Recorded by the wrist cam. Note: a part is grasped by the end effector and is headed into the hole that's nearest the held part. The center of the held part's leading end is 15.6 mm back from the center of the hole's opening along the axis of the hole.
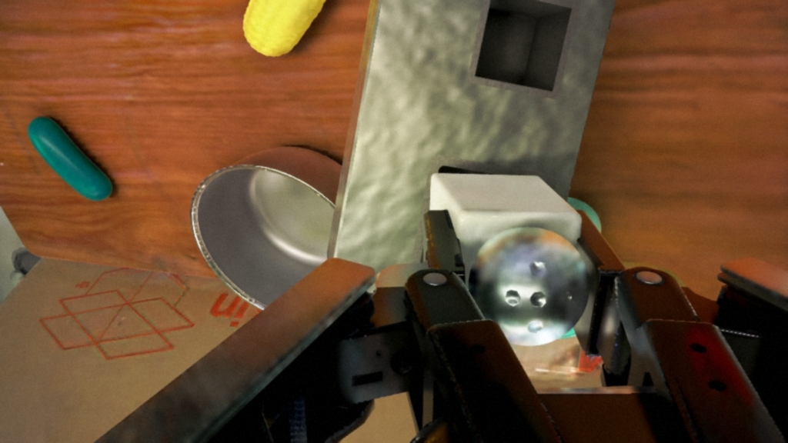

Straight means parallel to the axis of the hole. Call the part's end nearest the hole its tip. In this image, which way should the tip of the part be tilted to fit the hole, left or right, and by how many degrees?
Left, 6 degrees
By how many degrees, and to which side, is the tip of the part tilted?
6° to the right
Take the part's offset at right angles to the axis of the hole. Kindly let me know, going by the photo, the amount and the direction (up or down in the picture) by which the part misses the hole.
Up, 3.9 mm
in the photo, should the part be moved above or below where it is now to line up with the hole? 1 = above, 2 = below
2
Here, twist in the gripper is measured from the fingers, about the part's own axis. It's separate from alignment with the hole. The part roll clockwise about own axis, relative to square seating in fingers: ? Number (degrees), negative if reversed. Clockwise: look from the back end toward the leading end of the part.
2
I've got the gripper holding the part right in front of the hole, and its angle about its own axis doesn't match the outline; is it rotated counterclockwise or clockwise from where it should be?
It's rotated 9° counterclockwise from where it should be.
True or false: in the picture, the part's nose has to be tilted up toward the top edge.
True
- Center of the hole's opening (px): [482, 228]
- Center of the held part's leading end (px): [482, 228]
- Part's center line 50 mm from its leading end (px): [512, 265]
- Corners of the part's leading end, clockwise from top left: [430, 172], [540, 175], [533, 281], [426, 279]
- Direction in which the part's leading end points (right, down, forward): [-0.01, -0.17, 0.98]
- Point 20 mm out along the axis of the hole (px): [497, 242]
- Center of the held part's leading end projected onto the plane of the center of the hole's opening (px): [471, 217]
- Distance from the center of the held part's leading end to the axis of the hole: 5.5 mm
